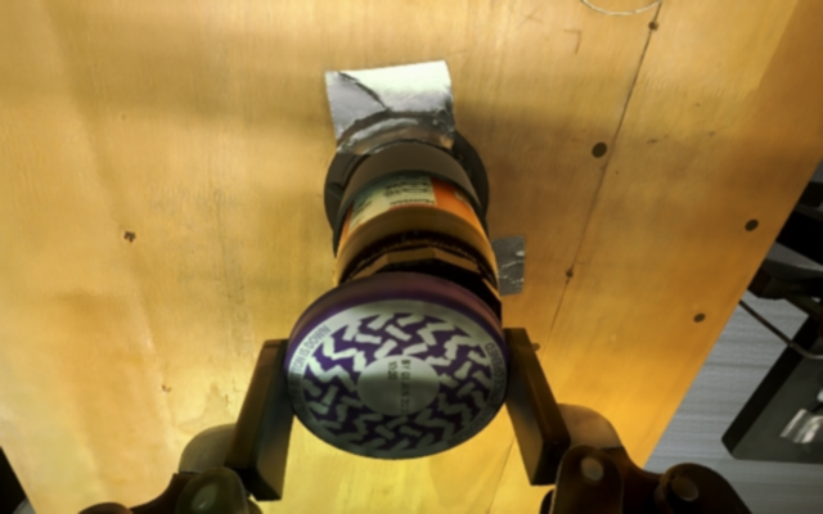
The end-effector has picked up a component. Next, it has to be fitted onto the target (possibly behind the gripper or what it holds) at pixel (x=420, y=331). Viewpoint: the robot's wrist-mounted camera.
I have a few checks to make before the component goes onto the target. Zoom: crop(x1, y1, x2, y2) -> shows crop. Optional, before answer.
crop(240, 134, 620, 514)
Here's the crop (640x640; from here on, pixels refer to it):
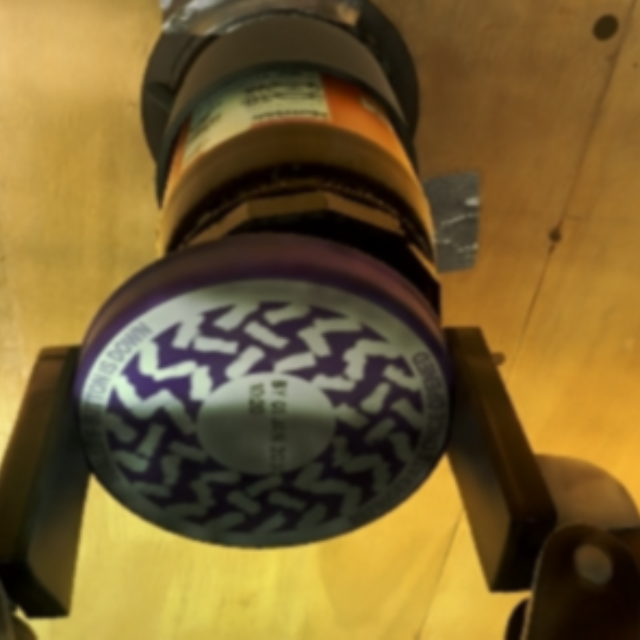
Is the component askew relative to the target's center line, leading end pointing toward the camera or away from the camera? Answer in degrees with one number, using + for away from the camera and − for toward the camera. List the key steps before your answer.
If it were straight, the component would be seen about 43° from end-on
It's seen about 44° from end-on
Its tail end leans 44 - 43 = 1° away from the camera, so its leading end points toward the camera
Answer: -1
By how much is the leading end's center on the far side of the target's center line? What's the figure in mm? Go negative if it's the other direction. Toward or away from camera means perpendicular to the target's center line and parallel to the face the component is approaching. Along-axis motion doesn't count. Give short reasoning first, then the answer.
Leading end at [265, 389], target at [303, 333]
Gap along the axis ≈ 21.5 mm
Pushed straight on, it lands at [264, 317]
Its miss has a component of 17.9 px toward the camera
Scale that way ≈ 3.79 px/mm
Offset = 17.9 / 3.79 = 4.7 mm
Answer: -4.7
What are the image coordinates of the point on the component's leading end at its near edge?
[252, 231]
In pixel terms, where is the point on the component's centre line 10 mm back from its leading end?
[266, 431]
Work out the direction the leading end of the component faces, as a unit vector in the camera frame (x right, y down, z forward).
[-0.04, -0.48, 0.88]
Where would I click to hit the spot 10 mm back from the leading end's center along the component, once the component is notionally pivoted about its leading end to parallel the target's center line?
[266, 430]
